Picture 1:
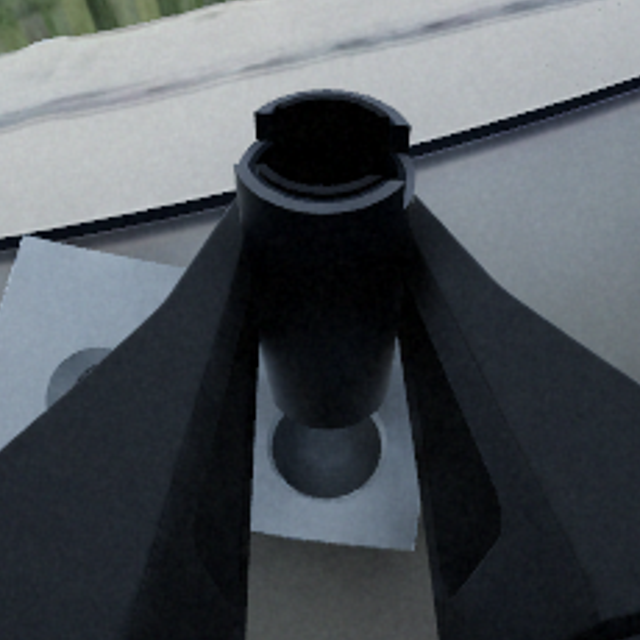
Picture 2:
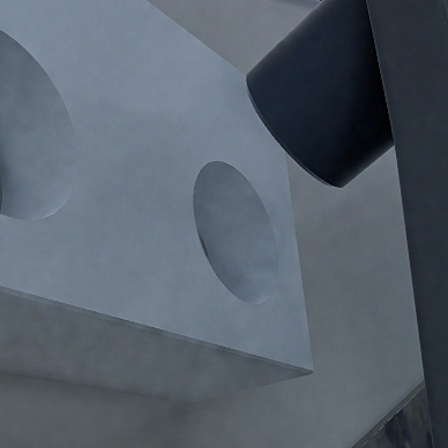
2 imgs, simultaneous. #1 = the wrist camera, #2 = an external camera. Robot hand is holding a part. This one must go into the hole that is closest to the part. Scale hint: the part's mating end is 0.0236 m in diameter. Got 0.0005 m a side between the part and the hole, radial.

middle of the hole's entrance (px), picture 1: (326, 444)
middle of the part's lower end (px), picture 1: (328, 377)
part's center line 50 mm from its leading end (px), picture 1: (325, 202)
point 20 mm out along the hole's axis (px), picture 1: (326, 439)
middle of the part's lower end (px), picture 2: (294, 132)
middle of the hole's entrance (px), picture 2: (238, 232)
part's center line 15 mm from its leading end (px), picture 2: (366, 67)
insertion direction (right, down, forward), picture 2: [-0.82, 0.23, 0.53]
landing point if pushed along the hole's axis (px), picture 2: (226, 161)
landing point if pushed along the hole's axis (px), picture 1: (328, 386)
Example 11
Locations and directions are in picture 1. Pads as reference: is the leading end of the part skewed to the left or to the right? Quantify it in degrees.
0°
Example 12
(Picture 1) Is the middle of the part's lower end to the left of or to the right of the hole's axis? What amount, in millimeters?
right, 0.5 mm
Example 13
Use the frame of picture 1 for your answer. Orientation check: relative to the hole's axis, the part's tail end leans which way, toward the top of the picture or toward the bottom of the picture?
up
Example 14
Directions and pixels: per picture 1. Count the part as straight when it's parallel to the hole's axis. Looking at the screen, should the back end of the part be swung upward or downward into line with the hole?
downward
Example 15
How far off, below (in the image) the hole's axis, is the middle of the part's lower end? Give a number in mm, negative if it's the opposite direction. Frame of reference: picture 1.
-12.7
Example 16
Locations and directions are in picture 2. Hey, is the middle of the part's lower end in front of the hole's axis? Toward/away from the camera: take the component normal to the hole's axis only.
no
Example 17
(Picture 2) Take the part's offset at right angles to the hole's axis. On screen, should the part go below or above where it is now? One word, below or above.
below
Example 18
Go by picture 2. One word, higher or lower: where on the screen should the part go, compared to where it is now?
lower
